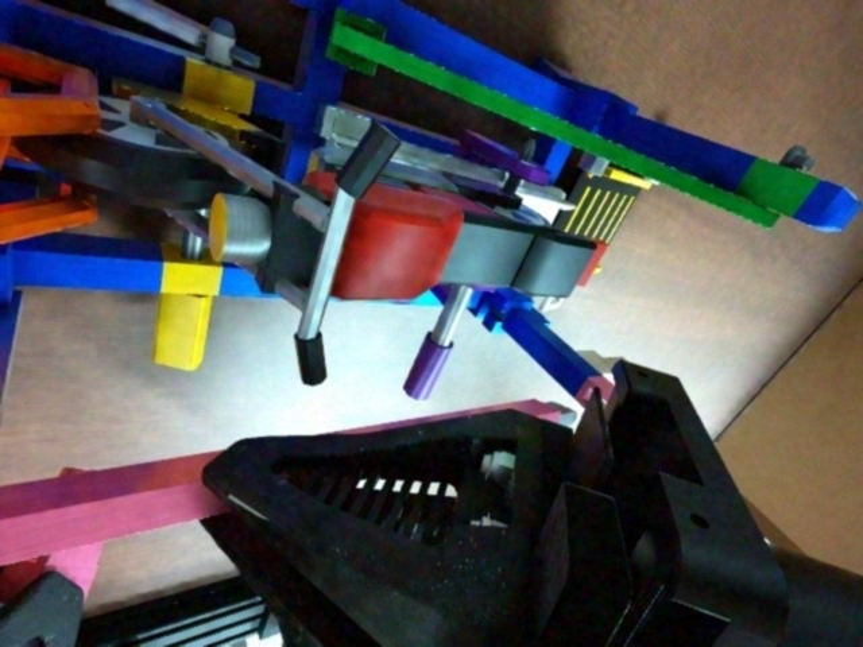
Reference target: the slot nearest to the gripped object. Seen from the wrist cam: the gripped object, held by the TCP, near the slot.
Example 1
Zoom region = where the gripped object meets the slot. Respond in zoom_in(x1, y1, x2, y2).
zoom_in(510, 330, 650, 470)
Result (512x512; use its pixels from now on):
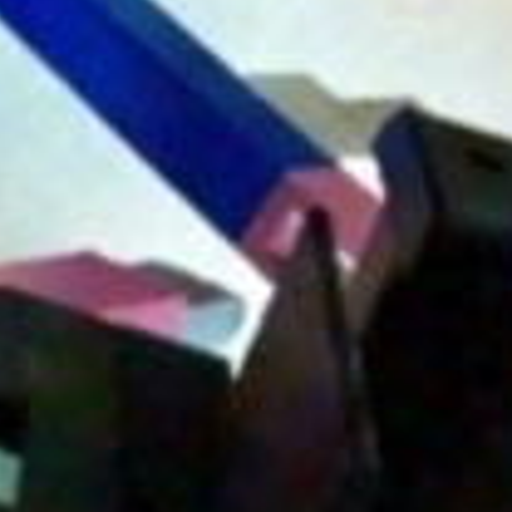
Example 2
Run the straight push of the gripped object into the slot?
Not yet. Tilt the gripped object's tail end 3° closer to the camera, pivoting on its leading end. Turn it 23° clockwise, as seen from its tail end. Move the gripped object 10.3 mm closer to the camera. Then guide it straight in.
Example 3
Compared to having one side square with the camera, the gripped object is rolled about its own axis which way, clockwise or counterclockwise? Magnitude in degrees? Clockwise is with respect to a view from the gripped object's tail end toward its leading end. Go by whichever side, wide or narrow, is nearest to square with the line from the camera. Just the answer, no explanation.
clockwise, 29°
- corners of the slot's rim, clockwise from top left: [295, 209], [404, 310], [371, 355], [266, 253]
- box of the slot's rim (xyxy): [266, 209, 404, 355]
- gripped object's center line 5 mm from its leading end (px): [183, 303]
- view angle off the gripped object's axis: 41°
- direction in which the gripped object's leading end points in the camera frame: [0.83, -0.02, 0.56]
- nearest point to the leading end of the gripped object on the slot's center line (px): [289, 287]
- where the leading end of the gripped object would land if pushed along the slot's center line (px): [256, 290]
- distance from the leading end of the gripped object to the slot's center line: 10.3 mm
